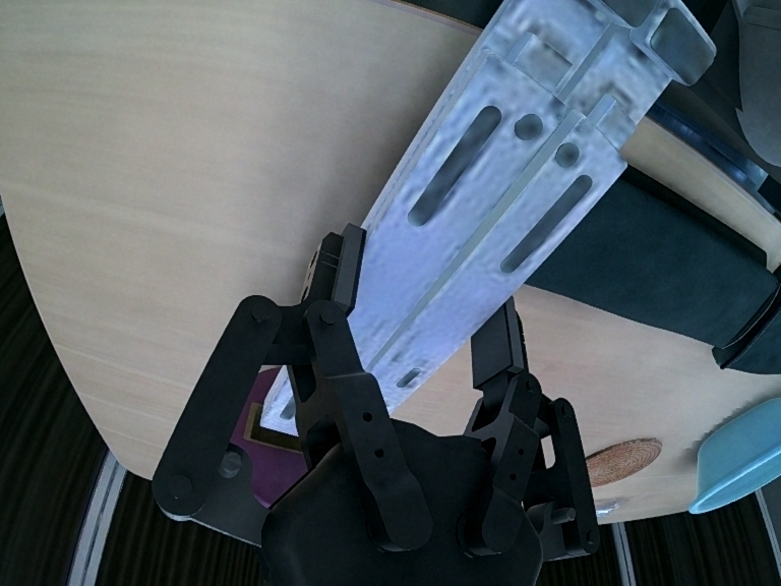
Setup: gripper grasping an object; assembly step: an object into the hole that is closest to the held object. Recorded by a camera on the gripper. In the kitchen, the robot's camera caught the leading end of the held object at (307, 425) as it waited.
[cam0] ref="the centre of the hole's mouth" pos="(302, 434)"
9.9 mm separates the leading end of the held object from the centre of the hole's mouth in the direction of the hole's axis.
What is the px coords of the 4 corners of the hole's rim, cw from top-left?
(257, 405), (351, 428), (349, 461), (249, 438)
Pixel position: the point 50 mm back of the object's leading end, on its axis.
(337, 388)
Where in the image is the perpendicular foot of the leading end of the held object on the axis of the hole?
(306, 427)
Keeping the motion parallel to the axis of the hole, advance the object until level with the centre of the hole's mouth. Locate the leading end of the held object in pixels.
(304, 432)
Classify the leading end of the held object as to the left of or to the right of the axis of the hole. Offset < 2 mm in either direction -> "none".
none
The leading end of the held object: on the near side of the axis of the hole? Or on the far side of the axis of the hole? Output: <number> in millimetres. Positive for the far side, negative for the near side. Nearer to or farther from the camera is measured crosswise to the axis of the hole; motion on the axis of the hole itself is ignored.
2
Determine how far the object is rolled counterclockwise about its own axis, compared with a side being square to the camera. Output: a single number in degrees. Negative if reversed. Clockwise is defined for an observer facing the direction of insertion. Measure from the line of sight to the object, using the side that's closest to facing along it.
27
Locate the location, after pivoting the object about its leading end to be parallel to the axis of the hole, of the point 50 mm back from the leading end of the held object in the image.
(329, 385)
